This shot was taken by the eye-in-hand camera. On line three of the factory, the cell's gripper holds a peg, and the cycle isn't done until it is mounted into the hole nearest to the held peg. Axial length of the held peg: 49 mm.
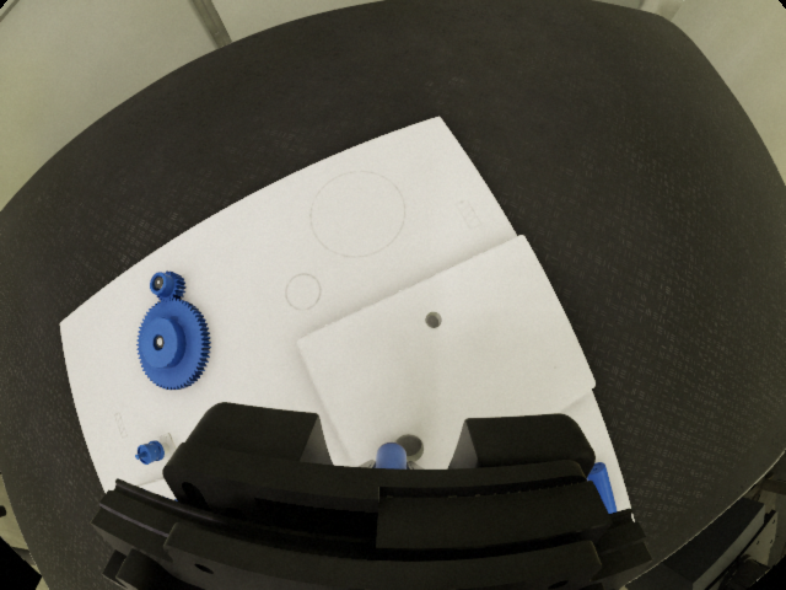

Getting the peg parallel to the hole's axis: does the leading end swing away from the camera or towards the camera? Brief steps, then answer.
If it were straight, the peg would be seen about 16° from end-on
It's seen about 23° from end-on
Its back end leans 23 - 16 = 7° away from the camera, so its leading end points towards the camera
=> Away
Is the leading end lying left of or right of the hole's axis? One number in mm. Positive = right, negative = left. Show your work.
Leading end at (391, 455), hole at (408, 448)
Gap along the axis ≈ 4.5 mm
Pushed straight in, it lands at (391, 453)
Its miss has a component of 17.0 px left
Scale that way ≈ 1.82 px/mm
Offset = 17.0 / 1.82 = 9.3 mm
=> -9.3
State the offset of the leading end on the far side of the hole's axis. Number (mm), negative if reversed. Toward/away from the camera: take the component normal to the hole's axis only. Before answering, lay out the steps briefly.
Leading end at (391, 455), hole at (408, 448)
Gap along the axis ≈ 4.5 mm
Pushed straight in, it lands at (391, 453)
Its miss has a component of 4.0 px away from the camera
Scale that way ≈ 1.69 px/mm
Offset = 4.0 / 1.69 = 2.4 mm
=> 2.4
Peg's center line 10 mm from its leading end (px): (390, 462)
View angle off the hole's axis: 15°
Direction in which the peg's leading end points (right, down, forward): [0.01, 0.07, 1.00]
